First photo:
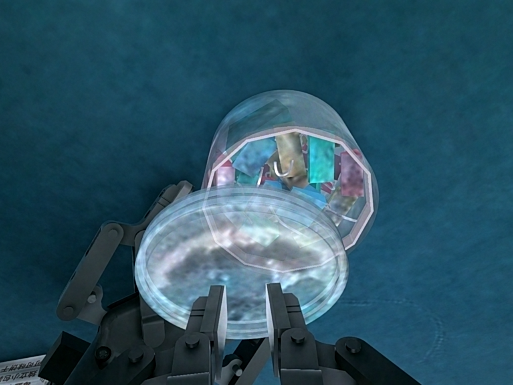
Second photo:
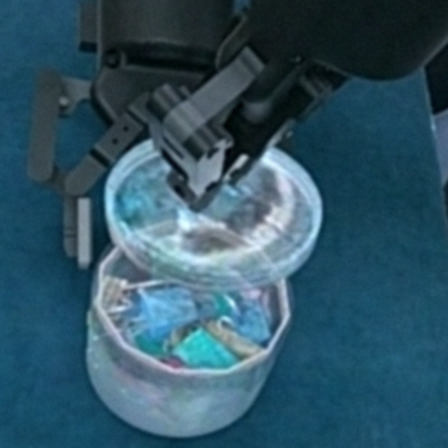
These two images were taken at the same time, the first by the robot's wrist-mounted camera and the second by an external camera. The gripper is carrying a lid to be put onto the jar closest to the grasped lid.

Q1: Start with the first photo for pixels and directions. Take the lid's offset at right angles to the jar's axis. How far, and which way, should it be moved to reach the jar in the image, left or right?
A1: 25.4 mm right
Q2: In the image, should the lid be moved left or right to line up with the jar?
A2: Right
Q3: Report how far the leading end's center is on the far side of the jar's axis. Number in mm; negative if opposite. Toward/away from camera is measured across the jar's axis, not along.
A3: 13.7
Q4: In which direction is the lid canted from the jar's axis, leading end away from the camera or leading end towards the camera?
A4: Towards
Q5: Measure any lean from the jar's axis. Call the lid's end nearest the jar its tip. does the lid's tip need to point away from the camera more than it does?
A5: yes
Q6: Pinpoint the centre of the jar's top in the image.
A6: (288, 209)
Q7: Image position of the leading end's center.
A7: (242, 263)
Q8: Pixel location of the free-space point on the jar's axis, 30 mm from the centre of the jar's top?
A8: (293, 245)
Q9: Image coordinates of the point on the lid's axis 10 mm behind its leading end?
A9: (243, 279)
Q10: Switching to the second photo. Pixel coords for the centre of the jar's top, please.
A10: (197, 291)
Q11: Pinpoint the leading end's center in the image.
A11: (215, 214)
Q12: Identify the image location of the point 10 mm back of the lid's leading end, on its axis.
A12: (217, 199)
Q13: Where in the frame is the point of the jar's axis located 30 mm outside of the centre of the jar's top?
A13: (207, 253)
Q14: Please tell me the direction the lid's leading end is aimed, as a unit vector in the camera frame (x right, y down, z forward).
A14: [-0.22, 0.65, 0.73]
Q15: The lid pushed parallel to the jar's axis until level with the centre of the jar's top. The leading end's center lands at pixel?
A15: (206, 248)
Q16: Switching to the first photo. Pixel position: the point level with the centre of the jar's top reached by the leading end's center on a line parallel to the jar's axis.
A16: (243, 231)
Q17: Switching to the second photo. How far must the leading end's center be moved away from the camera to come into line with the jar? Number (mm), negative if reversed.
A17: -28.8
